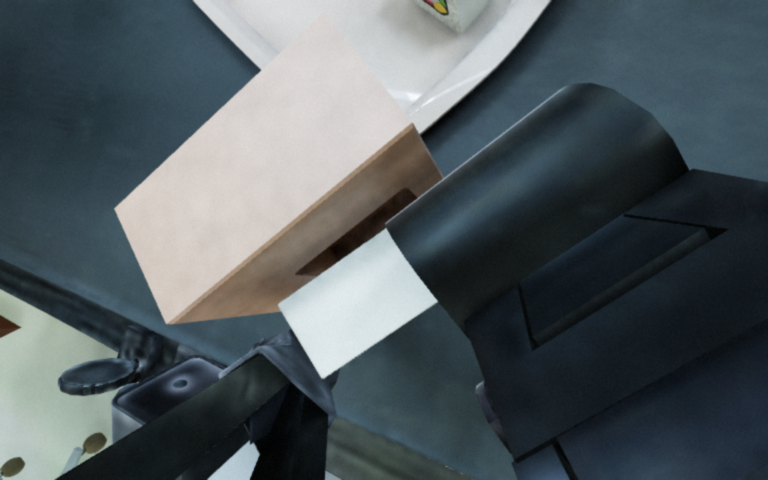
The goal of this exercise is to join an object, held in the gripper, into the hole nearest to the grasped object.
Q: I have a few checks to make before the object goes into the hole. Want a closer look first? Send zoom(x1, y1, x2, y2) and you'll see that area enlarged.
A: zoom(140, 30, 550, 440)
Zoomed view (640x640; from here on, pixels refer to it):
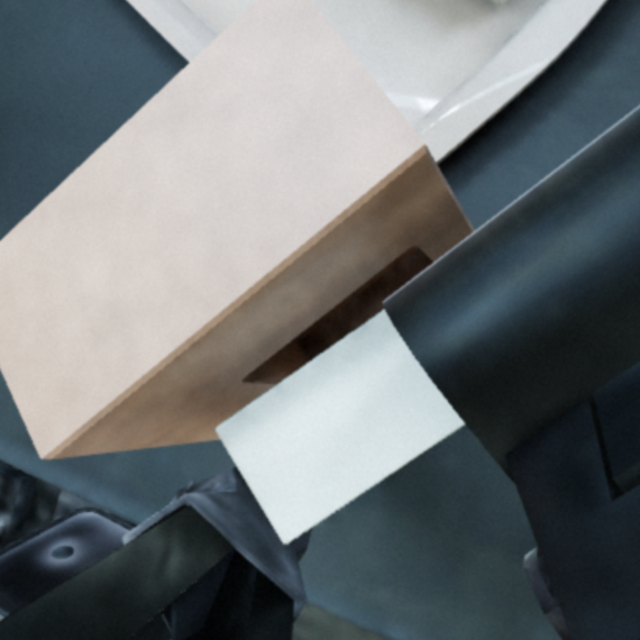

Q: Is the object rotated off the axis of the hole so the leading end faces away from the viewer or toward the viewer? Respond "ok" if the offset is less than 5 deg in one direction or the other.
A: Toward

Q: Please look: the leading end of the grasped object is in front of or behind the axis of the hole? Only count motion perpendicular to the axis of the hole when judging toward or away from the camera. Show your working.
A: Leading end at [333, 364], hole at [362, 328]
Gap along the axis ≈ 4.1 mm
Pushed straight in, it lands at [322, 346]
Its miss has a component of 7.1 px toward the viewer
Scale that way ≈ 1.52 px/mm
Offset = 7.1 / 1.52 = 4.7 mm
Answer: In front

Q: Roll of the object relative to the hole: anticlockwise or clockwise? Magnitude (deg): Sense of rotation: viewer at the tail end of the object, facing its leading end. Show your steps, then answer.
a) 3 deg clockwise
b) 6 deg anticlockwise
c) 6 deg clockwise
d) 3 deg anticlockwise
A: Across its leading end, its midline runs from [254, 419] to [415, 307]
Matched to the hole, that would run from [258, 418] to [414, 306]
So it's rolled about 6° clockwise
Answer: c

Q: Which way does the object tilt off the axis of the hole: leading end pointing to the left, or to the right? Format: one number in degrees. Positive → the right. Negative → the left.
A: 0

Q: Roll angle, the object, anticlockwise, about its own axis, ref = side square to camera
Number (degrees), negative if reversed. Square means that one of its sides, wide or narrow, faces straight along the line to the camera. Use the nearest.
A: 11

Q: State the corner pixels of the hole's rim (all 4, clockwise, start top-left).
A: [238, 382], [415, 243], [458, 286], [326, 386]

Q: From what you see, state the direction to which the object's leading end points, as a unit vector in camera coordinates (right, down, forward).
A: [-0.55, -0.82, 0.16]

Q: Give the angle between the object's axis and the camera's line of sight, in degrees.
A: 81 deg

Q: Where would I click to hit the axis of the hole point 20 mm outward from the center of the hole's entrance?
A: [419, 413]

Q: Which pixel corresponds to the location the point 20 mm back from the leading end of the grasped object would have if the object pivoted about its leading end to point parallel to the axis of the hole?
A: [392, 455]

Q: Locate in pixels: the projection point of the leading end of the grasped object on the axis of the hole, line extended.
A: [373, 345]
